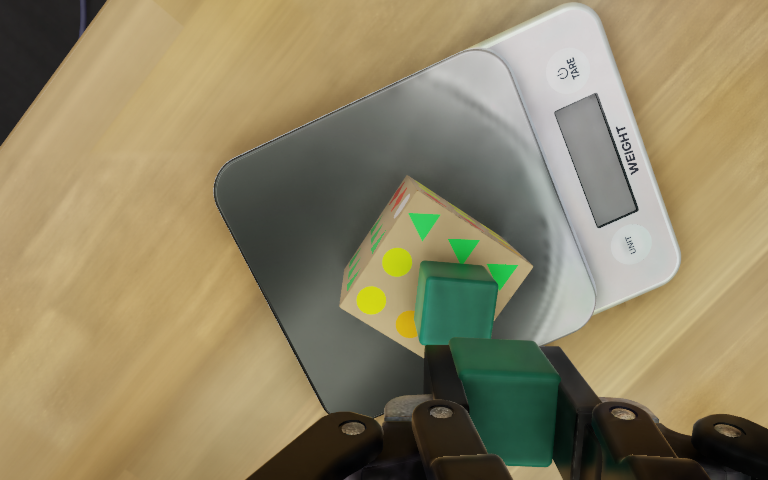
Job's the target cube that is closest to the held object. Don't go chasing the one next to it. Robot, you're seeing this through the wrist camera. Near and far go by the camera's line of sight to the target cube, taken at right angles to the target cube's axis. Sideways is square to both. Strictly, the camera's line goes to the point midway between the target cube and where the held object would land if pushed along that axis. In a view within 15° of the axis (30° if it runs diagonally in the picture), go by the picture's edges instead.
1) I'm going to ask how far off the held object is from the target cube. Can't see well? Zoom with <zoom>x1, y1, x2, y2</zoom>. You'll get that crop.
<zoom>370, 270, 580, 480</zoom>
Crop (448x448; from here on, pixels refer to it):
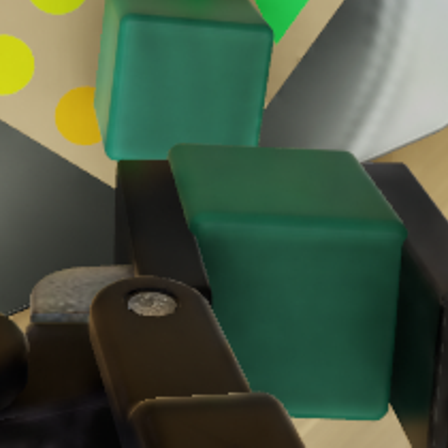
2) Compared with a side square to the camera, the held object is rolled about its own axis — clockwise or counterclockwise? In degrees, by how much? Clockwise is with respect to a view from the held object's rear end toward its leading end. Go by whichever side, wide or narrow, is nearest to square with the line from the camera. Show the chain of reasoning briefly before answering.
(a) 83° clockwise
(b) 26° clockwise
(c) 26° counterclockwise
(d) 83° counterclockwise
Across its leading end, its midline runs from (160, 226) to (346, 234)
Square to the camera, that would run from (167, 265) to (340, 195)
So it's rolled about 26° clockwise
Answer: b
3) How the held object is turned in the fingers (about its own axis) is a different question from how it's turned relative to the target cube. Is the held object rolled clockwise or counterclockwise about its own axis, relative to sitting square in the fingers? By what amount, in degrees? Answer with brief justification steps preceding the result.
Across its leading end, its midline runs from (160, 226) to (346, 234)
Square in the fingers, that would run from (160, 229) to (346, 231)
So it's rolled about 2° clockwise
Answer: Clockwise, 2°
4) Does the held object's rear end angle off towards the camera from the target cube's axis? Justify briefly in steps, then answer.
If it were straight, the held object would be seen about 28° from end-on
It's seen about 27° from end-on
Its rear end leans 28 - 27 = 1° towards the camera, so its leading end points away from the camera
Answer: Yes
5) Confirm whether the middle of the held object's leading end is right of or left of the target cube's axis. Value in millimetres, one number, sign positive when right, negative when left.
0.1
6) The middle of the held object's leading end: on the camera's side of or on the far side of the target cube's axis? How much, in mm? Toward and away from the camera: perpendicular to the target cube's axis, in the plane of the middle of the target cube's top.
Far side, 7.6 mm
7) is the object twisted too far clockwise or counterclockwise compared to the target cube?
counterclockwise
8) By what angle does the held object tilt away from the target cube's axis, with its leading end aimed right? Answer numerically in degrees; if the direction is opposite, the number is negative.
1
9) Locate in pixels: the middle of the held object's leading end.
(253, 230)
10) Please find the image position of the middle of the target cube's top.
(190, 97)
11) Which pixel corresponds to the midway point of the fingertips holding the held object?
(258, 228)
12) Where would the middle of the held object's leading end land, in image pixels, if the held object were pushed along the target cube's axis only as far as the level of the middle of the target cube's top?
(209, 135)
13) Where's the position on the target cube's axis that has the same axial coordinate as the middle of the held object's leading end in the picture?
(231, 185)
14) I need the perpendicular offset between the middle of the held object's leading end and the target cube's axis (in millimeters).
7.6 mm
